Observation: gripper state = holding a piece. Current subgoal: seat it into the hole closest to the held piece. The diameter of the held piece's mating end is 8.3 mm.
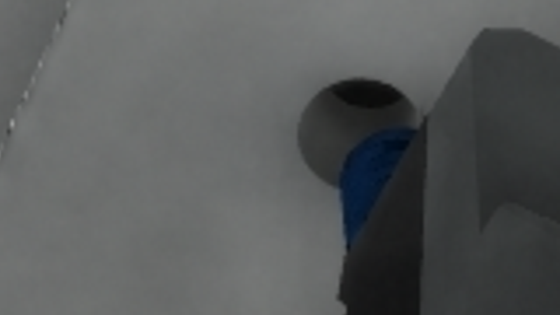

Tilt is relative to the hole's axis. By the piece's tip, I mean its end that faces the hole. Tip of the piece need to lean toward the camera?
No
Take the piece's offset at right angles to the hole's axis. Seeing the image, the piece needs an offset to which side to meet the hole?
The left
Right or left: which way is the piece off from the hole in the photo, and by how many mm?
Right, 3 mm
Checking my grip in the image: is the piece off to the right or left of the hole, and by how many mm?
Right, 3 mm
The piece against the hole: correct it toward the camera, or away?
toward the camera
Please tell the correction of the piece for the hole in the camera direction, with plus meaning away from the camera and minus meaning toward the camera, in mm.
-1 mm
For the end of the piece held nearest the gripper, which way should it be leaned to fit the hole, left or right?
left
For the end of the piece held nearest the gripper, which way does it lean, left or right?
right
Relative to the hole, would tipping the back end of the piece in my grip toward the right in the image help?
No
